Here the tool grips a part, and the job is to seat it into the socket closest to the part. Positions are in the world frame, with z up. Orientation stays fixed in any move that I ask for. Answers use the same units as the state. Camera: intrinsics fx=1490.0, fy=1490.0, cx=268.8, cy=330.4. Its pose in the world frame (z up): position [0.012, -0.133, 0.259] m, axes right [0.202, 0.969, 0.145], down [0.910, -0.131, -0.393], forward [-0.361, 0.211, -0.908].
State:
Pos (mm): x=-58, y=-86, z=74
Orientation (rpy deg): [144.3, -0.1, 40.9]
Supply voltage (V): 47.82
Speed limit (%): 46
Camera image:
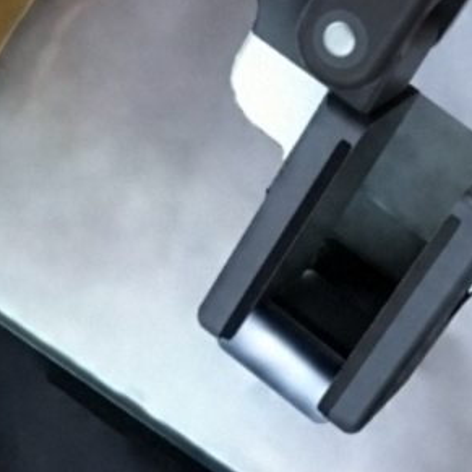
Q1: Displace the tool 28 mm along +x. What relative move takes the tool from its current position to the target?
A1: x=28, y=0, z=0
